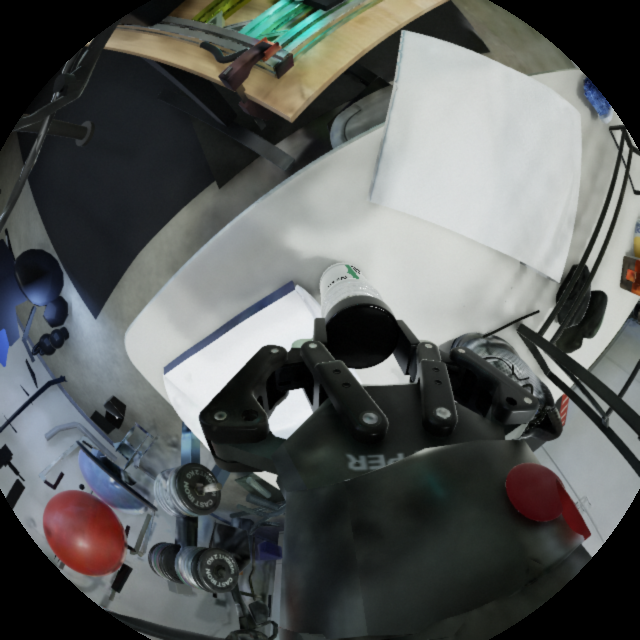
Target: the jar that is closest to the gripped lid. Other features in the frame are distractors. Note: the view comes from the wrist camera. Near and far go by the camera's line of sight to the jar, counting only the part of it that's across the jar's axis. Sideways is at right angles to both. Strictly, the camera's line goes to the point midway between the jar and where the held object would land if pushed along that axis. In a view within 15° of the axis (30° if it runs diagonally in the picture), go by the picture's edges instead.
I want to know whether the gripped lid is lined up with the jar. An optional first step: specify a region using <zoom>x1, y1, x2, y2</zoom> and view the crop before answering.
<zoom>290, 270, 430, 410</zoom>
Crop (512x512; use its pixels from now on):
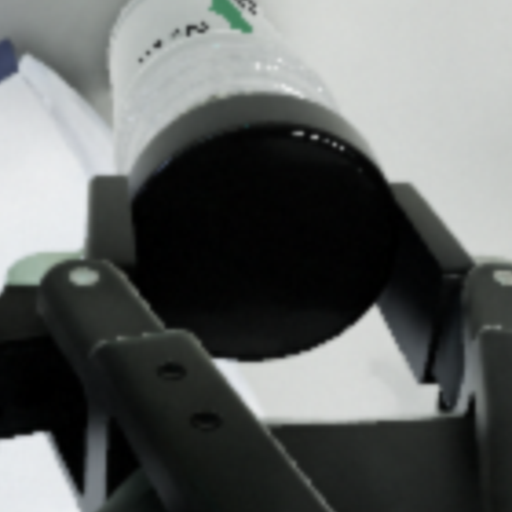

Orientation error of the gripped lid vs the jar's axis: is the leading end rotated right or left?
Right

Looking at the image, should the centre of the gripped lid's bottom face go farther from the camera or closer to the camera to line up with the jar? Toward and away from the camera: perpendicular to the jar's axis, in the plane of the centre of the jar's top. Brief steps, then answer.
Leading end at (254, 215), jar at (243, 185)
Gap along the axis ≈ 4.3 mm
Pushed straight on, it lands at (250, 206)
Its miss has a component of 21.8 px farther from the camera
Scale that way ≈ 4.84 px/mm
Offset = 21.8 / 4.84 = 4.5 mm
So: Closer

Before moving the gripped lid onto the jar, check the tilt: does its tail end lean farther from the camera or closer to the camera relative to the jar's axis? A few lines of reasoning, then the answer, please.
Leading end at (254, 215)
10 mm back along its center line: (261, 245)
If it were straight, that would be at (263, 239)
The difference has a component of 5.1 px farther from the camera
At about 5.06 px/mm, that's 5.1 / 5.06 = 1.0 mm
Its tail end leans asin(1.0 / 10) = 6° that way, so its leading end points closer to the camera
So: Farther

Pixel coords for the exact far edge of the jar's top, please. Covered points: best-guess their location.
(279, 279)

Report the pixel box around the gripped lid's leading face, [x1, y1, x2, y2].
[119, 91, 385, 322]

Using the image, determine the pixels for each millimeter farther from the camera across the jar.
4.9

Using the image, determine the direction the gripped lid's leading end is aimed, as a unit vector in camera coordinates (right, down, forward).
[0.02, -0.49, 0.87]

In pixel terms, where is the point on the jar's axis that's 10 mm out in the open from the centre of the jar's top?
(252, 207)
